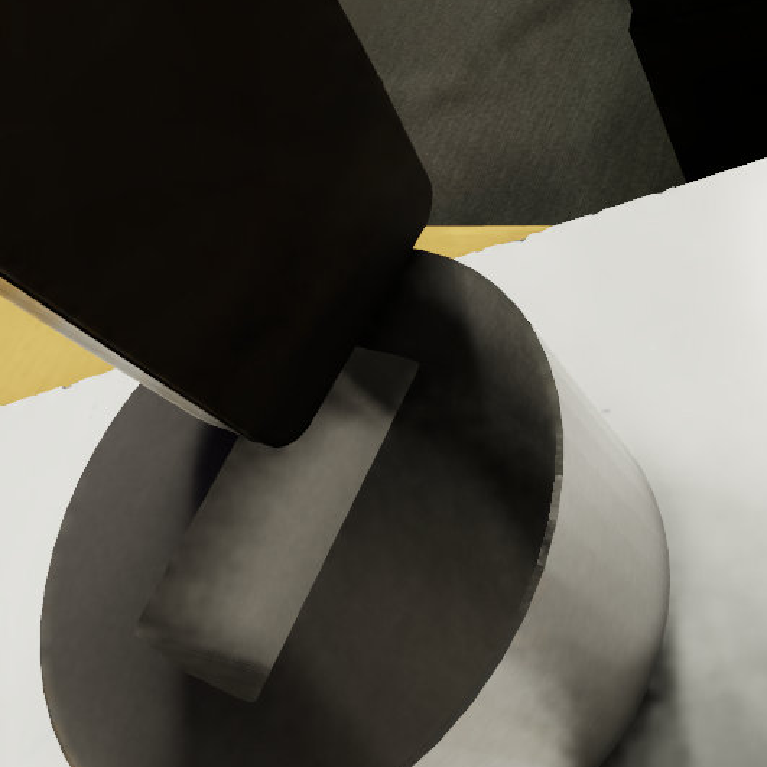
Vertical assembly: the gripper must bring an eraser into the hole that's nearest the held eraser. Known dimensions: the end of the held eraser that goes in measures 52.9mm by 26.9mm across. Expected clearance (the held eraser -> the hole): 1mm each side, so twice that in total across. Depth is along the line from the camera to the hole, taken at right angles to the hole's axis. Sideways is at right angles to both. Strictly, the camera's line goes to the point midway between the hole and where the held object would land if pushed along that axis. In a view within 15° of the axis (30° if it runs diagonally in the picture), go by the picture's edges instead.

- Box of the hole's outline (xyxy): [127, 333, 422, 709]
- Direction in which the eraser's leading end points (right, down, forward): [0.21, 0.40, 0.89]

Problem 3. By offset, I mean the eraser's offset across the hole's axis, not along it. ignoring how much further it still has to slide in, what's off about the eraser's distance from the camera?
it's too far

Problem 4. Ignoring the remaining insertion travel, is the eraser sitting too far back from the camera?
Yes.

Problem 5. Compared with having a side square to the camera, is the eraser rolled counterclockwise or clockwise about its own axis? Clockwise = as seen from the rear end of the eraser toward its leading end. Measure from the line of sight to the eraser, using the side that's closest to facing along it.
Counterclockwise
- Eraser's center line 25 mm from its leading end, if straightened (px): (203, 209)

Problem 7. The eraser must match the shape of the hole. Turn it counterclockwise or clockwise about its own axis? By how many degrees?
3.5° counterclockwise

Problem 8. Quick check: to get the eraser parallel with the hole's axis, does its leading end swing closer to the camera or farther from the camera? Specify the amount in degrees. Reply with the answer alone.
10.9° closer
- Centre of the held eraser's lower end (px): (310, 302)
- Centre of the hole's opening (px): (276, 498)
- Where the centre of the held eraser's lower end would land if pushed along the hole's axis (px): (322, 312)
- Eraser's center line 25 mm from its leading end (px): (227, 213)
